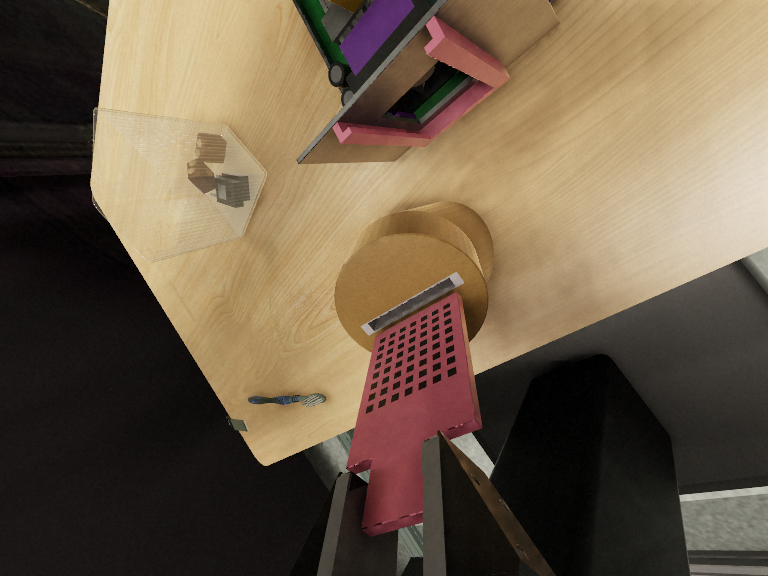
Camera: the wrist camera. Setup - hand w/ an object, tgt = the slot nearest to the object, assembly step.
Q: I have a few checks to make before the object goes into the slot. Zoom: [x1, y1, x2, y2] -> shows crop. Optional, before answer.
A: [300, 120, 680, 500]
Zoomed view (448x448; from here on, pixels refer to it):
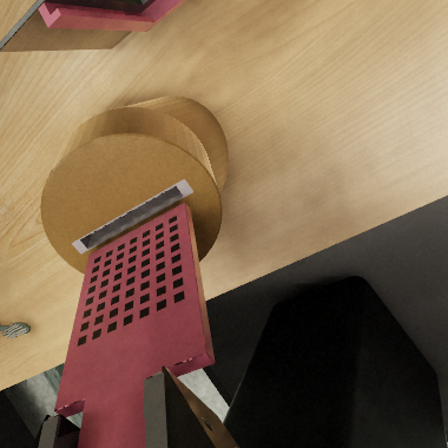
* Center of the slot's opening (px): (129, 219)
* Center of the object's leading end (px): (137, 231)
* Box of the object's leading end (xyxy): [90, 201, 188, 258]
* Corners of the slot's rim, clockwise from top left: (79, 239), (175, 185), (183, 196), (87, 249)
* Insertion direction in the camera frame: [0.10, -0.50, 0.86]
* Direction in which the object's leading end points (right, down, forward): [0.11, -0.48, 0.87]
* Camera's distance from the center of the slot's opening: 20.3 cm
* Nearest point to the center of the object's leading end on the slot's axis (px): (128, 227)
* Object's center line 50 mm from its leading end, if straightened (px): (134, 306)

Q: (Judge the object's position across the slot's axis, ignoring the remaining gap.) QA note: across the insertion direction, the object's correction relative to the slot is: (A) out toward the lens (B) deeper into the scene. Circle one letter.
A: A

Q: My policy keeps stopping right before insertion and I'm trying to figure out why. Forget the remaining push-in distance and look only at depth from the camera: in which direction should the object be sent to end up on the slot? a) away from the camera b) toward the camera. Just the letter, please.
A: b
